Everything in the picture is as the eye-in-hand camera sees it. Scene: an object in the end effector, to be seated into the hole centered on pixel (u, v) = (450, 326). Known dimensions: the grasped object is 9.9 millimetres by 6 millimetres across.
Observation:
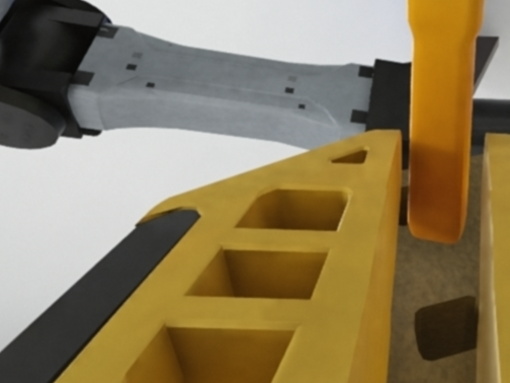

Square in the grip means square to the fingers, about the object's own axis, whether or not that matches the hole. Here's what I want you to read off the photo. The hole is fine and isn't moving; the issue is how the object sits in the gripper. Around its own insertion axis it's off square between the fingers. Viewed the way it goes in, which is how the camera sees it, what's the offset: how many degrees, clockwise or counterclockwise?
8 degrees clockwise
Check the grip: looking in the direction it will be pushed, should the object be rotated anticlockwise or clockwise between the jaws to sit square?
It should be rotated anticlockwise between the jaws.
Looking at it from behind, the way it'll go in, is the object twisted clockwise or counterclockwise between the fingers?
clockwise
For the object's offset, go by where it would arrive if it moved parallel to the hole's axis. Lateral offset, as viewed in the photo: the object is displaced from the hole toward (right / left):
Left
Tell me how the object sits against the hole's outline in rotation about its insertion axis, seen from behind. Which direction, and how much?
Clockwise, 25 degrees
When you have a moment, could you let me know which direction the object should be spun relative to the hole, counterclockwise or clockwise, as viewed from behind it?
Counterclockwise
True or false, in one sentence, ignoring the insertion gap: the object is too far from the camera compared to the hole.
True, it is too far from the camera.
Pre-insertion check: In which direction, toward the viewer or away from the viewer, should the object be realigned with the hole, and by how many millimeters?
Toward the viewer, 9.4 mm
